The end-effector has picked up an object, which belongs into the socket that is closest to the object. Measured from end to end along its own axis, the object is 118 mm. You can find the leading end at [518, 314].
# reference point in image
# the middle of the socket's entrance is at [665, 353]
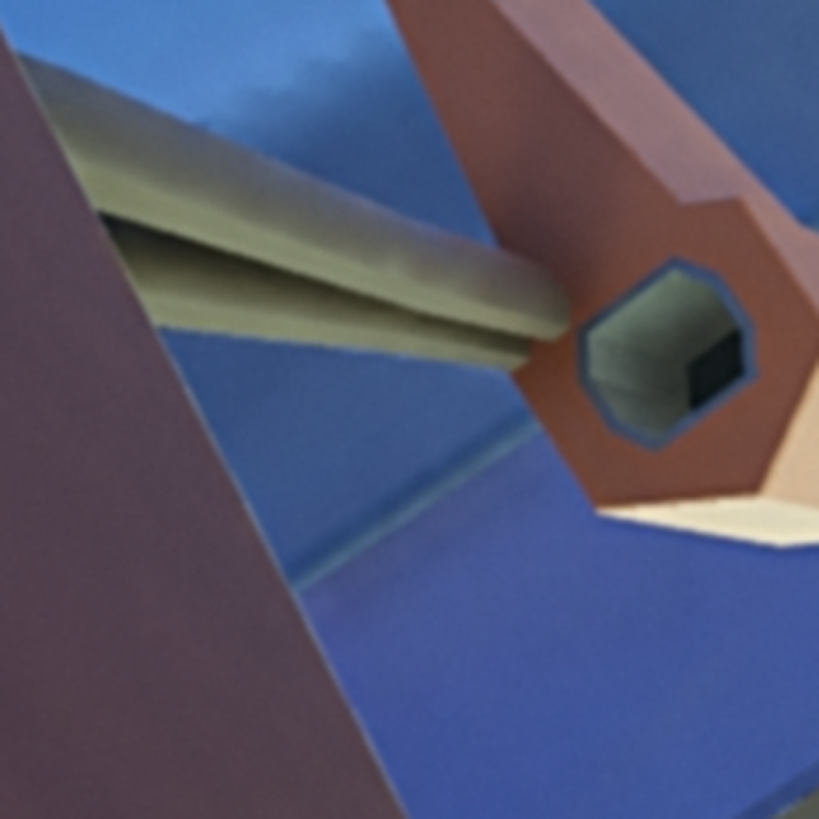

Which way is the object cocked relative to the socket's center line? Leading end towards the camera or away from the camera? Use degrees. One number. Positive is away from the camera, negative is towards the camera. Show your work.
If it were straight, the object would be seen about 22° from end-on
It's seen about 22° from end-on
Its back end leans 22 - 22 = 0°
So: 0
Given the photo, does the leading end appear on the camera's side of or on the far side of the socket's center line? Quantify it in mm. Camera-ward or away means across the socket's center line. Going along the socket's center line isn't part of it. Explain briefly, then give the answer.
Leading end at [518, 314], socket at [665, 353]
Gap along the axis ≈ 1.6 mm
Pushed straight in, it lands at [529, 317]
Its miss has a component of 140.9 px away from the camera
Scale that way ≈ 17.15 px/mm
Offset = 140.9 / 17.15 = 8.2 mm
So: far side, 8.2 mm
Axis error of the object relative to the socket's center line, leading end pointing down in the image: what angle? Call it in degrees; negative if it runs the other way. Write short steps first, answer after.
Leading end at [518, 314]
30 mm back along its center line: [285, 257]
If it were straight, that would be at [283, 240]
The difference has a component of 15.2 px down in the image
At about 21.51 px/mm, that's 15.2 / 21.51 = 0.7 mm
Its back end leans asin(0.7 / 30) = 1° that way, so its leading end points up in the image
So: -1
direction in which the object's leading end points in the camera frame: [0.42, 0.12, 0.90]
